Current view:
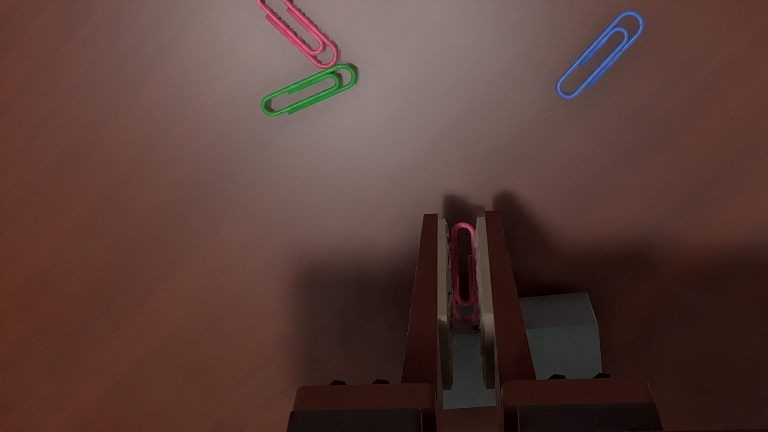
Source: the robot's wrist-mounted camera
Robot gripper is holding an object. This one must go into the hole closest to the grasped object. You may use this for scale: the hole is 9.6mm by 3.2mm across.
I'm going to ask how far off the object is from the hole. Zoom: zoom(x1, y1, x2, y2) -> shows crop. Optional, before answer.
zoom(400, 230, 540, 370)
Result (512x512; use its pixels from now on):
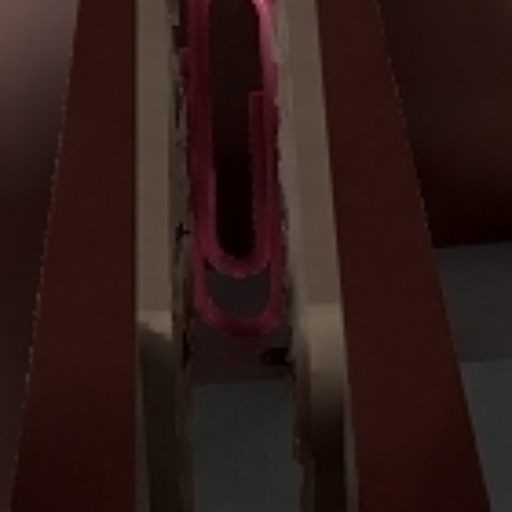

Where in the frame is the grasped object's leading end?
[240, 336]

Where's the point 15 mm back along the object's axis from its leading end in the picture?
[231, 145]

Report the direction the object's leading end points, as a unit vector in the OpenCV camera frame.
[0.07, 0.96, 0.29]

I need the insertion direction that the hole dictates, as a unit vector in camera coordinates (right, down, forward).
[0.14, 0.96, 0.25]

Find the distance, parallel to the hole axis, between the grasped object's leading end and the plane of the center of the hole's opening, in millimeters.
1.1 mm

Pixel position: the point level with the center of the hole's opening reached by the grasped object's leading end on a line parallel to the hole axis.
[242, 350]

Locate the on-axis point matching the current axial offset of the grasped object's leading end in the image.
[328, 338]

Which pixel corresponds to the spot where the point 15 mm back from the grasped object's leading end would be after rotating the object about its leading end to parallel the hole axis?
[216, 145]

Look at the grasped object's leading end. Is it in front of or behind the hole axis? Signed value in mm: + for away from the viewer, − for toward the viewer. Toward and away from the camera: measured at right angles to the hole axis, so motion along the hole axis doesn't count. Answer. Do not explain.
2.0

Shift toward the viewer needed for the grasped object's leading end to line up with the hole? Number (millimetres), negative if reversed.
2.0

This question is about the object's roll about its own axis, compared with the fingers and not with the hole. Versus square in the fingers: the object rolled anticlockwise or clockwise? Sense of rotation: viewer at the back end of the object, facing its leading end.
Clockwise

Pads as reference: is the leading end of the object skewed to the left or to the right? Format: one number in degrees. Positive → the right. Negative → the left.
0

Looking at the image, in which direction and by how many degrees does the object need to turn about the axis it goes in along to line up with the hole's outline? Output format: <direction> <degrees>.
counterclockwise 15

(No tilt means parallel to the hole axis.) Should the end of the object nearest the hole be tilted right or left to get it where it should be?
right

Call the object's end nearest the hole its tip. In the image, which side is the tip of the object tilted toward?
Left
